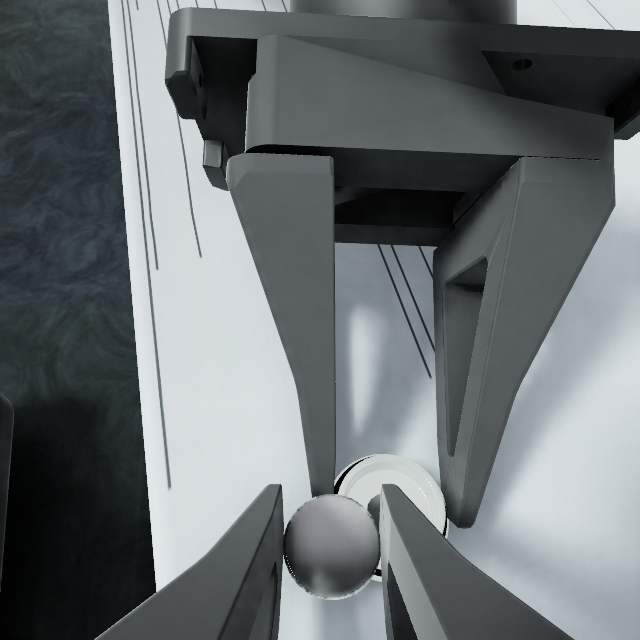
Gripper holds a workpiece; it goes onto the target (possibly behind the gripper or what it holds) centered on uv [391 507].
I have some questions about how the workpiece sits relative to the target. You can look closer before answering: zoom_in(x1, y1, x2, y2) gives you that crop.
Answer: zoom_in(60, 250, 450, 640)
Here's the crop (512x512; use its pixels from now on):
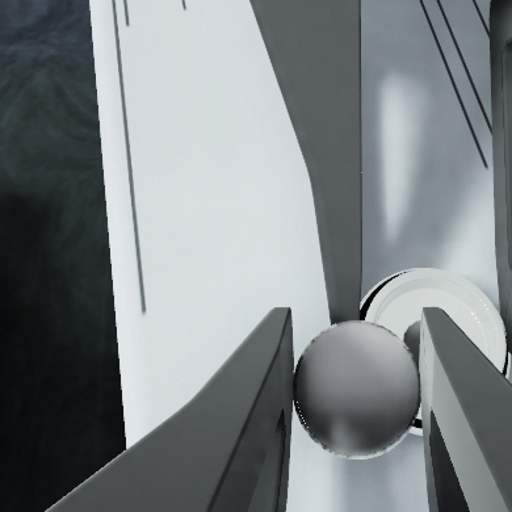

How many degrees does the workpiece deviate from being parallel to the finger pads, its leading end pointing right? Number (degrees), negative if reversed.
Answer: 0

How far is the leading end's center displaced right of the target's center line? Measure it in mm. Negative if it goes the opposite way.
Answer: -14.3

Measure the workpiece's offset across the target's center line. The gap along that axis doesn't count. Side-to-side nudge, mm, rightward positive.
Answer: 14.3 mm

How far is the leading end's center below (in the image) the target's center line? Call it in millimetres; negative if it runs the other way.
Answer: 9.9

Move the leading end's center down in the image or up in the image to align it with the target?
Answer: up

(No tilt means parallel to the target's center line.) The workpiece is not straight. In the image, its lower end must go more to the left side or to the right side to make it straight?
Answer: left

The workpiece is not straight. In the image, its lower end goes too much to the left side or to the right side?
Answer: right
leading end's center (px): (356, 388)
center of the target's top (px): (435, 337)
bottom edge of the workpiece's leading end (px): (357, 459)
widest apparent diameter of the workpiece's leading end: 137 px
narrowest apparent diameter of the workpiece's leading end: 126 px
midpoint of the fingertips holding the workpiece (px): (356, 339)
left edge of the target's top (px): (362, 336)
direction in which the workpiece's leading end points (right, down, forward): [0.02, 0.46, 0.89]
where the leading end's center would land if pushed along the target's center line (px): (353, 397)
